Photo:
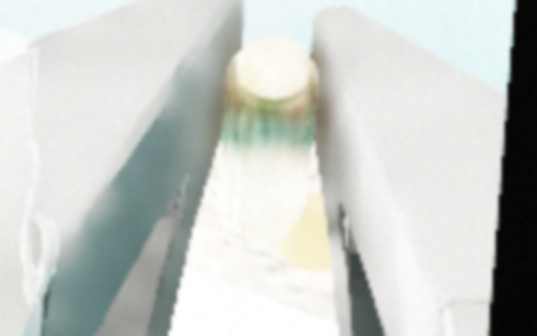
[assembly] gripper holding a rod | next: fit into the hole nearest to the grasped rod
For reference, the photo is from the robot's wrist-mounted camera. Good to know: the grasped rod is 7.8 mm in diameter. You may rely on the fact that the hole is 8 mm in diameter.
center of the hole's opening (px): [319, 231]
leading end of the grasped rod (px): [260, 211]
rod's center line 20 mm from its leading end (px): [271, 96]
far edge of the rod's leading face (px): [249, 177]
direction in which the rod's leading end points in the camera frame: [-0.04, 0.60, 0.80]
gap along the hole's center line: 3.6 mm
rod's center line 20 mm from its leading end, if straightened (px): [221, 104]
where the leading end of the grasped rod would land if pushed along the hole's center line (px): [266, 229]
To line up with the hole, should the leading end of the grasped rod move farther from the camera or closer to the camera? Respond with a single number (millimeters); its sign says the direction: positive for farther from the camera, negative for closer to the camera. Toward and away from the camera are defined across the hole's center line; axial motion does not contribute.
-2.0
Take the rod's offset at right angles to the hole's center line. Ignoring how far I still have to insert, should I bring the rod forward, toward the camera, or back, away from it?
I should bring it forward.
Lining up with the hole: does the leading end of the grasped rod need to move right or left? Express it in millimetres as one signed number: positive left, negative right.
-4.4
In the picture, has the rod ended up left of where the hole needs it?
Yes
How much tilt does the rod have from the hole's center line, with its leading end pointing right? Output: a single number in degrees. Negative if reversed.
-12
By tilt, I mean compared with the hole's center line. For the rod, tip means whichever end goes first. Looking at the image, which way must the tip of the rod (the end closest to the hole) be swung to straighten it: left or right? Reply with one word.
right
